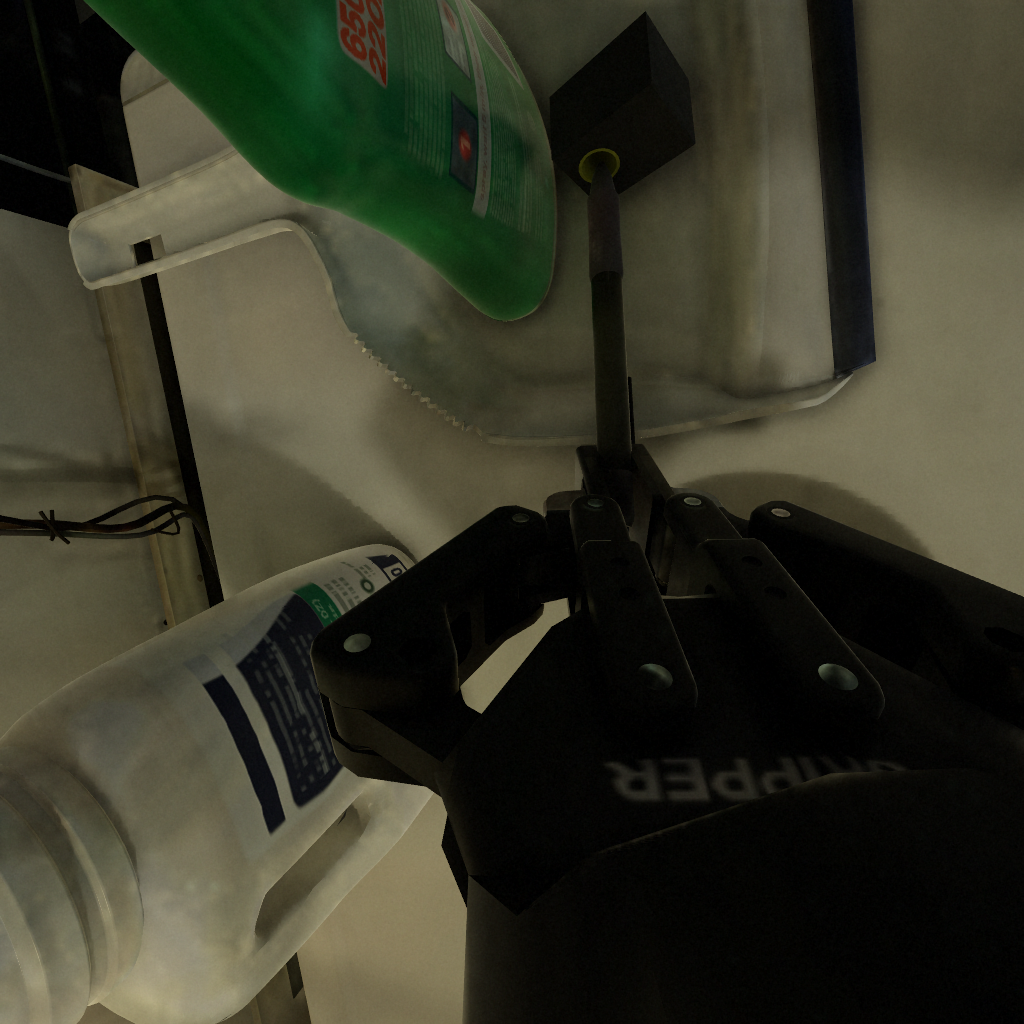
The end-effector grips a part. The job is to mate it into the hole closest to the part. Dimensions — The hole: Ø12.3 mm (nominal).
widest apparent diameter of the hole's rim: 36 px
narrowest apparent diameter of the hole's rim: 28 px
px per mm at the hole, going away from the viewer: 2.4
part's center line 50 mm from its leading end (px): (606, 286)
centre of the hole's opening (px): (599, 166)
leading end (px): (601, 164)
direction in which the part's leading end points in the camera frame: [0.01, -0.97, 0.26]
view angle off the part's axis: 42°
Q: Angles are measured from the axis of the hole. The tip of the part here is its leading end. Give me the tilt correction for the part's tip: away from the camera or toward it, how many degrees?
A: Toward the camera, 2°
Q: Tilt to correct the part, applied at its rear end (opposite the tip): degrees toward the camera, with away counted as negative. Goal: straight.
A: -2°
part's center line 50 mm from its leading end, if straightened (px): (608, 289)
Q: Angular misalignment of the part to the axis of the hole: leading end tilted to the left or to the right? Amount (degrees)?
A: right, 1°
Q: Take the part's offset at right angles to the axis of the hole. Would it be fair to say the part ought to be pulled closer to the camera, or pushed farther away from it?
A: pushed
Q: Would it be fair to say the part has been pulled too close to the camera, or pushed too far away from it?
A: pulled
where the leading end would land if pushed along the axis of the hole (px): (600, 160)
